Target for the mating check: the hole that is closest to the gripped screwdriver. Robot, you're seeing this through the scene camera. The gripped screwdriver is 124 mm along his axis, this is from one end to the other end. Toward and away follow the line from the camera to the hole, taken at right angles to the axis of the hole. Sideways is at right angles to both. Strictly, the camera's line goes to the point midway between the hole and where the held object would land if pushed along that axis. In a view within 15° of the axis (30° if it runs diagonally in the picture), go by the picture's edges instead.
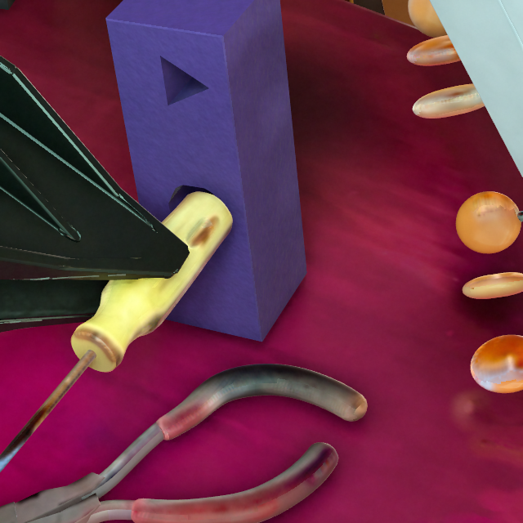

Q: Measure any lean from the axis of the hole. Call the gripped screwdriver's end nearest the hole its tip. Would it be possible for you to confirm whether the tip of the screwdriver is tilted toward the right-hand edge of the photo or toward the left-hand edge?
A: It is tilted toward the right-hand edge.

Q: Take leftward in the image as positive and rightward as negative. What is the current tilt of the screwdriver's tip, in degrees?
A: -2°

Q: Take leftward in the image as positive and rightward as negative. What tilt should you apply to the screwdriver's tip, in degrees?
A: 2°

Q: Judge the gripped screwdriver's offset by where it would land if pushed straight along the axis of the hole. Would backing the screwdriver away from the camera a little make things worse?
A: No

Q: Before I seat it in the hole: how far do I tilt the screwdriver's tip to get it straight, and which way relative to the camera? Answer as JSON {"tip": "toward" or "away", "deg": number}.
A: {"tip": "away", "deg": 5}

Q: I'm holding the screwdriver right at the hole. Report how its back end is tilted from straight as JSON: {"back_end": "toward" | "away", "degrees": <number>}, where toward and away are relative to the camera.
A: {"back_end": "away", "degrees": 5}

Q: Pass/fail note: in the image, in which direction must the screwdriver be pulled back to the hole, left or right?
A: Left

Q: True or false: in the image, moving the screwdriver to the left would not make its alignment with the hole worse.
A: True
